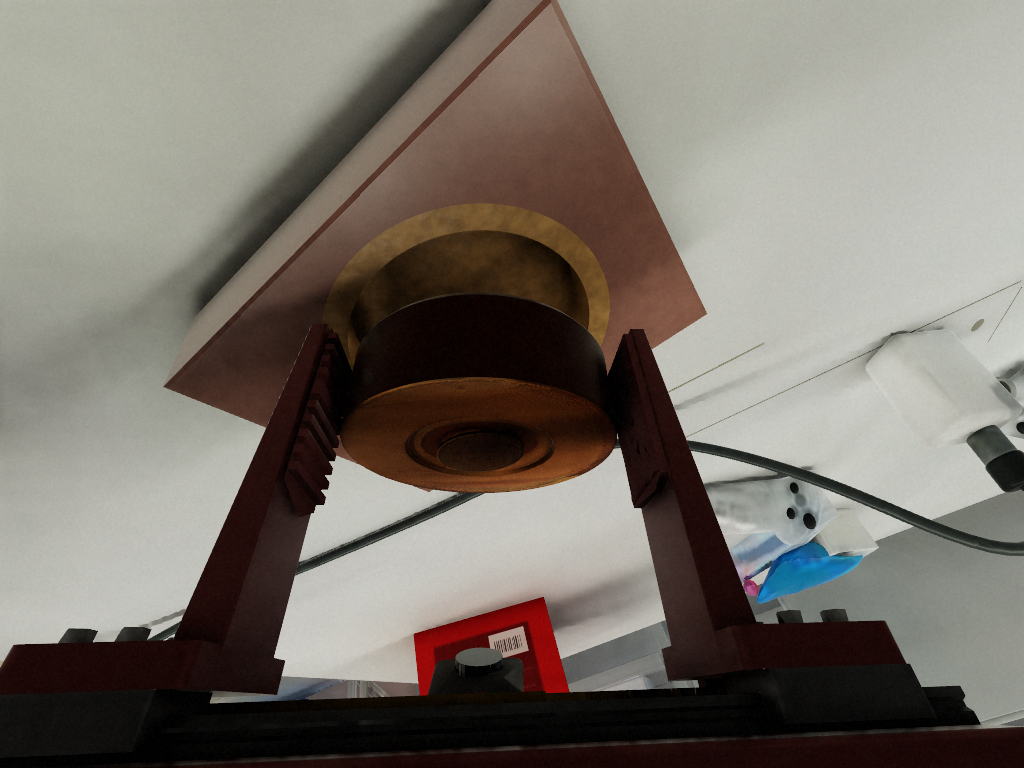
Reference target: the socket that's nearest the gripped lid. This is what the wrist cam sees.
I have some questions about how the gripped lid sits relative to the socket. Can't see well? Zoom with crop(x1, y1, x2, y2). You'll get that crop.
crop(200, 70, 700, 570)
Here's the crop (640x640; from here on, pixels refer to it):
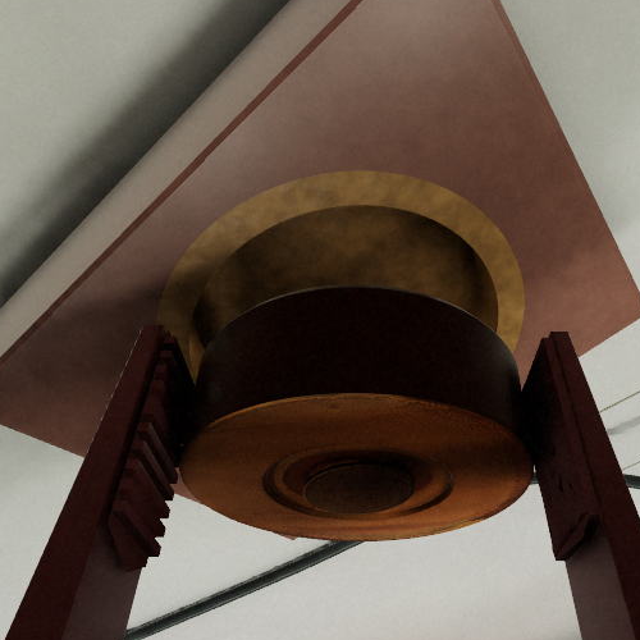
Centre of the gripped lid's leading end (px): x=362, y=386
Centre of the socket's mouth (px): x=352, y=350
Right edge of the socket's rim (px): x=498, y=314
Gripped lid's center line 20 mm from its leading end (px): x=360, y=455
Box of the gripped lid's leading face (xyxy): [207, 280, 511, 453]
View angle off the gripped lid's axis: 56°
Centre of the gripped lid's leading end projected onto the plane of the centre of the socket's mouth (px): x=352, y=350
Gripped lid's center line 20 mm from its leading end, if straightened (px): x=377, y=445
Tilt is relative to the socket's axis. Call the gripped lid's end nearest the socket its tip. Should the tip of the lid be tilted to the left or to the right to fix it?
The tip should be tilted to the left.
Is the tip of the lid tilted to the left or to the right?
The tip is tilted to the right.
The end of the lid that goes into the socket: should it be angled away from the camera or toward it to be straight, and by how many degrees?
Away from the camera, 10°
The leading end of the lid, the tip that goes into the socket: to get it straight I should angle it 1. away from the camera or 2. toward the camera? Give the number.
1
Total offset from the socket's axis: 0.3 mm
